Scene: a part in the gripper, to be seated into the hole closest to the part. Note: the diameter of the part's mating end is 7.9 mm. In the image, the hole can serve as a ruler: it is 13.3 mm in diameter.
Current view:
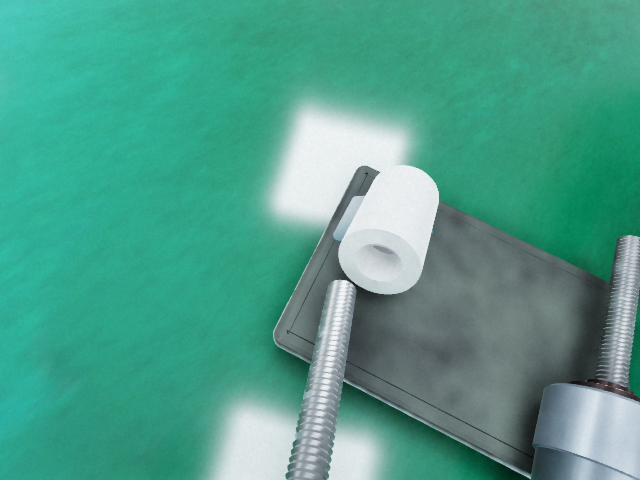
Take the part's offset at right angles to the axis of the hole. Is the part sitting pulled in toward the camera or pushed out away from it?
Pushed out away from the camera, 6.6 mm.

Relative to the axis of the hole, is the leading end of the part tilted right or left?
Left

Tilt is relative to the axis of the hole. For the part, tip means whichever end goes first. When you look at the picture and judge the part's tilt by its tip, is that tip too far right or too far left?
The tip is too far left.

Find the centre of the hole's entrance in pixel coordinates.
(378, 263)

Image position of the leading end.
(341, 290)

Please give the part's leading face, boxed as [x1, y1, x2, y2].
[327, 279, 356, 300]

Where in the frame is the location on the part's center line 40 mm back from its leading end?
(314, 438)

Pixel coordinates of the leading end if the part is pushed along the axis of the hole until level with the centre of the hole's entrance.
(351, 270)
